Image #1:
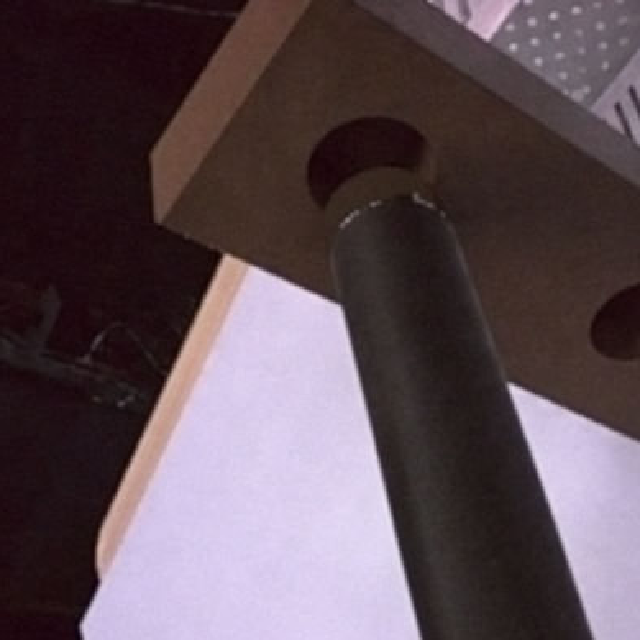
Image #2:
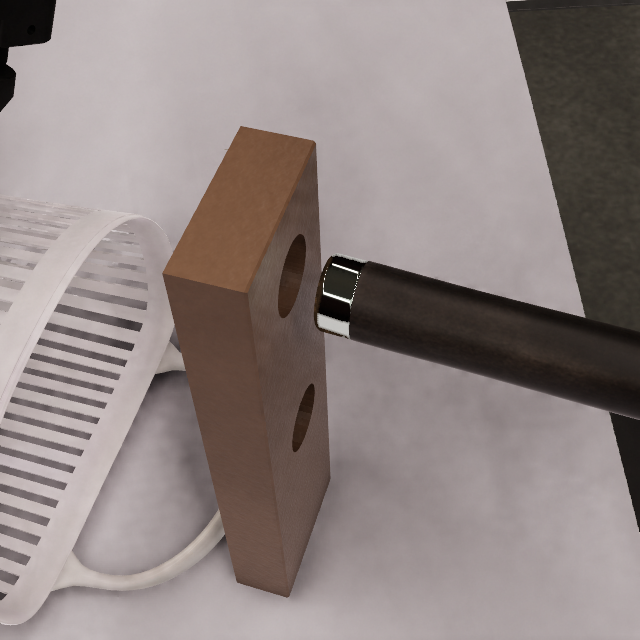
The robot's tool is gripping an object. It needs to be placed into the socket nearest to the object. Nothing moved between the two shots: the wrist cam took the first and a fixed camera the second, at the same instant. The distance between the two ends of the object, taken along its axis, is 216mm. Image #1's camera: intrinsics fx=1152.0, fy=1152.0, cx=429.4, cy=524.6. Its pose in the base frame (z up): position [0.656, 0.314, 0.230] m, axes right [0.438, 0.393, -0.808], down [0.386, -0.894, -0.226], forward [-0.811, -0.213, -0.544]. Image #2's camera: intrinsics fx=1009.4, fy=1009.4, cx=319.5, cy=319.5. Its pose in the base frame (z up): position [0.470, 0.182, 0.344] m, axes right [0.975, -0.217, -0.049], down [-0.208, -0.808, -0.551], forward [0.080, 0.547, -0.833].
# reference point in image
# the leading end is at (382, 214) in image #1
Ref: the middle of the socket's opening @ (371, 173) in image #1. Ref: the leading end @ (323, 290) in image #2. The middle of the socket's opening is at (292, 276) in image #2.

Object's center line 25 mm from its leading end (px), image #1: (411, 326)
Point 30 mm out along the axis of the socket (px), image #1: (403, 302)
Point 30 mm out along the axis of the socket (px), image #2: (416, 304)
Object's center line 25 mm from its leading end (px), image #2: (427, 316)
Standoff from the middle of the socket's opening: 8.0 mm
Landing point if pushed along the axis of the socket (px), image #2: (291, 283)
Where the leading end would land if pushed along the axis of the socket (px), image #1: (374, 182)

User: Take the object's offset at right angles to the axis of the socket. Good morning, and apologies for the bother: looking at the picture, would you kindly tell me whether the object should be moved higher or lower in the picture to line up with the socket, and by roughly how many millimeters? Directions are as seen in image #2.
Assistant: Higher, by 1.7 mm

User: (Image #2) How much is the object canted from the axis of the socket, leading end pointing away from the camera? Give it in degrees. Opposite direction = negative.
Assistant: 0

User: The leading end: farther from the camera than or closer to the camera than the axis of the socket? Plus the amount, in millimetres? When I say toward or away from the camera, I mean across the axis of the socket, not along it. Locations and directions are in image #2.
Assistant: 0.5 mm farther

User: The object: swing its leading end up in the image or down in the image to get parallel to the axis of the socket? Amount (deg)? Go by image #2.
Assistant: 1° down
